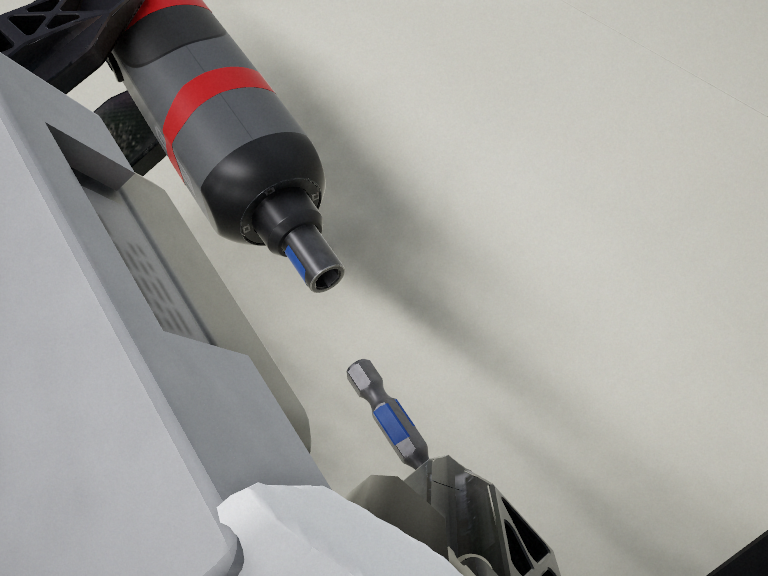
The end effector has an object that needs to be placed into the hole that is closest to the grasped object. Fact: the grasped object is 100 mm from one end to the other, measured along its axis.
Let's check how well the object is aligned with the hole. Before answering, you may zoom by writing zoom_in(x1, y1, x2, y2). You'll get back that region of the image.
zoom_in(200, 220, 470, 490)
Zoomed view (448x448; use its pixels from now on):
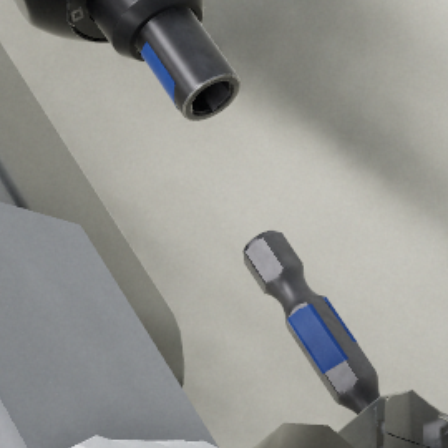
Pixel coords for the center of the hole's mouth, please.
(212, 98)
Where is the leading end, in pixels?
(259, 241)
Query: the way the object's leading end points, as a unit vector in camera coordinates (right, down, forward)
[-0.53, -0.73, 0.43]
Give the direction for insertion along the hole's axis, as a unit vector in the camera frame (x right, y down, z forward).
[-0.53, -0.72, 0.45]
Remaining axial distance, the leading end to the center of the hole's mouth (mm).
22.7 mm
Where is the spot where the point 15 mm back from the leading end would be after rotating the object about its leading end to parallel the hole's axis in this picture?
(314, 324)
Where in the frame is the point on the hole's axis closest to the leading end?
(291, 212)
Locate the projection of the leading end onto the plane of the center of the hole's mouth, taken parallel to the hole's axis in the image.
(182, 127)
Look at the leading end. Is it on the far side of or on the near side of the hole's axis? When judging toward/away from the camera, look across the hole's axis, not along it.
Far side
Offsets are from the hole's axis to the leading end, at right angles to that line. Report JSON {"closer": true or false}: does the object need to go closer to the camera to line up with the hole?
{"closer": true}
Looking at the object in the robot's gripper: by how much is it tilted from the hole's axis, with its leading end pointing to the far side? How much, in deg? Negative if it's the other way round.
-1
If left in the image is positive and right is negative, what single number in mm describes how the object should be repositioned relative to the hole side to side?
-6.2 mm
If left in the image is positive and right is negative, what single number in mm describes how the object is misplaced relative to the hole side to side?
+6.2 mm
